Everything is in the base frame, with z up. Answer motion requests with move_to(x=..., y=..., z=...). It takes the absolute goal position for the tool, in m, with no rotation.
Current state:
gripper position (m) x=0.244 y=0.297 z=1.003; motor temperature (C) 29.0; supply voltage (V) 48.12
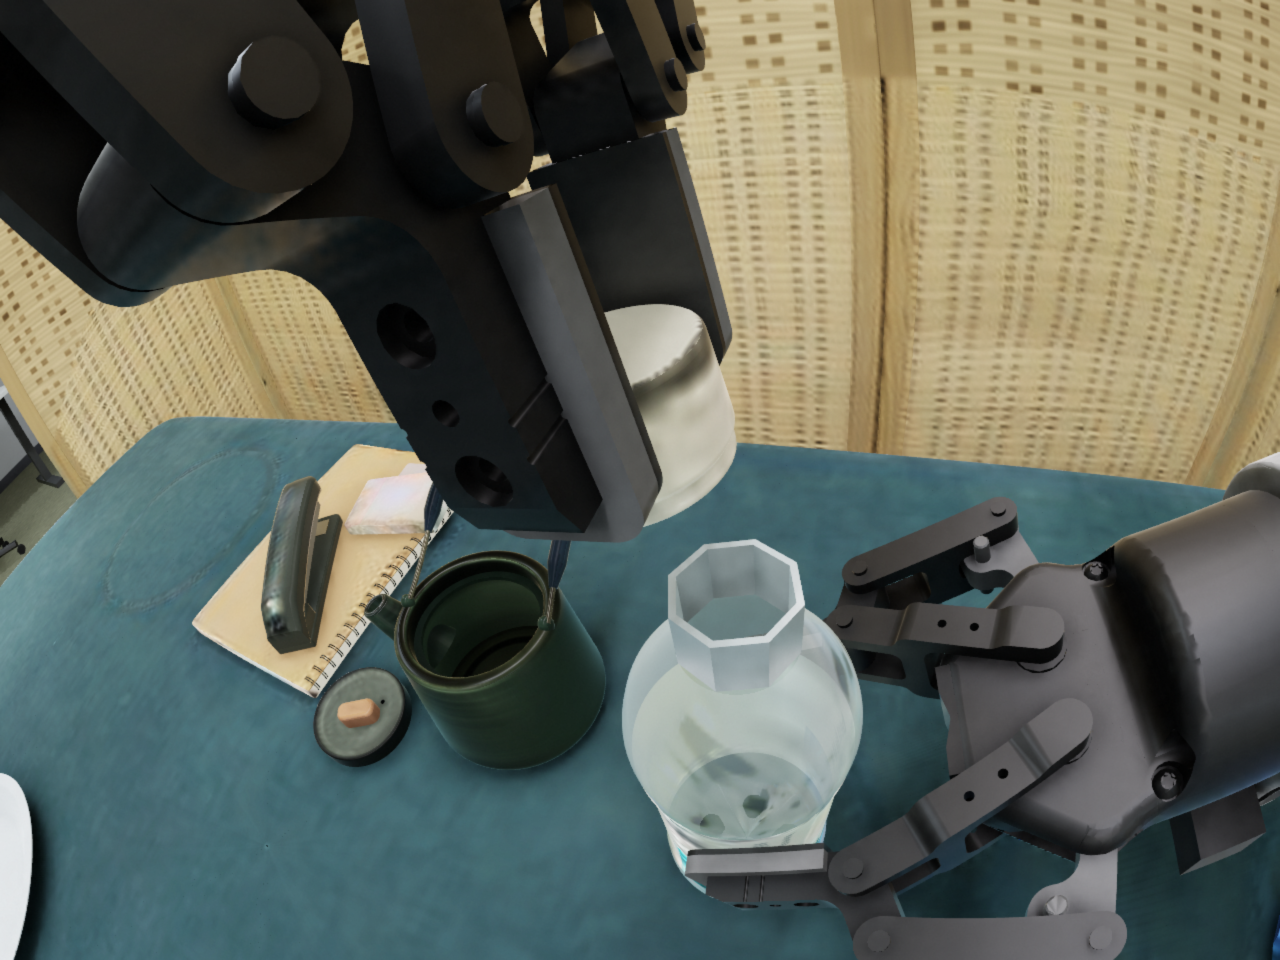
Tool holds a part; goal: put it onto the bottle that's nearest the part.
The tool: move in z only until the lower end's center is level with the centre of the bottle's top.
move_to(x=0.244, y=0.297, z=0.973)
